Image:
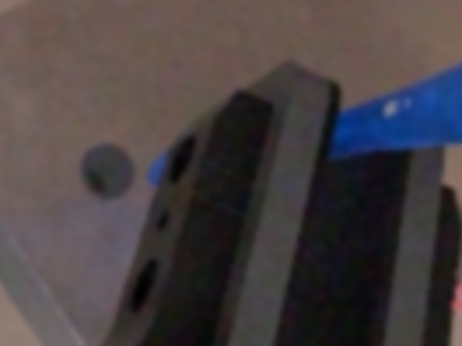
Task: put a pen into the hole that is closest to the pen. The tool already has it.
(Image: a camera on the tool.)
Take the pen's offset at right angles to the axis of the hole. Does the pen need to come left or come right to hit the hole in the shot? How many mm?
Left, 8 mm
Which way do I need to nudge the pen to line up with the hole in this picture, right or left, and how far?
Left, 8 mm
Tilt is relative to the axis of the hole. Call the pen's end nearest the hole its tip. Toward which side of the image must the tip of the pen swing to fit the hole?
Left
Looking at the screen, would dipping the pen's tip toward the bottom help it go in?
Yes
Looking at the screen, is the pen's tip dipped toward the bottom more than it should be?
No
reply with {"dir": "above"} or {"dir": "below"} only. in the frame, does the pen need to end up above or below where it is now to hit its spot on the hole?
{"dir": "above"}
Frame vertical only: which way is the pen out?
Toward the bottom
